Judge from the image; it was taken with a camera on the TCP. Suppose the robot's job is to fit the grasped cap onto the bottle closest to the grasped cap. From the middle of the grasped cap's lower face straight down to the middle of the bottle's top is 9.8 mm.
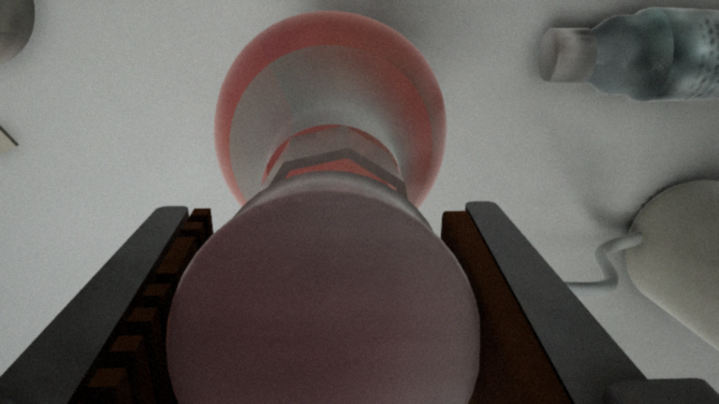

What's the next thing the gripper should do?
Tilt the grasped cap's tail end 12.1° farther from the camera, pivoting on its leading end. Move the grasped cap 5 mm closer to the camera. Then push it straight on.
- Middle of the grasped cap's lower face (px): [329, 289]
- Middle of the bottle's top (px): [334, 228]
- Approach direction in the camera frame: [-0.06, -0.30, 0.95]
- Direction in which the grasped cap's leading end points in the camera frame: [-0.04, -0.09, 1.00]
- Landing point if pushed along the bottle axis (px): [328, 260]
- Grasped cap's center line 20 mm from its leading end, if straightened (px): [331, 381]
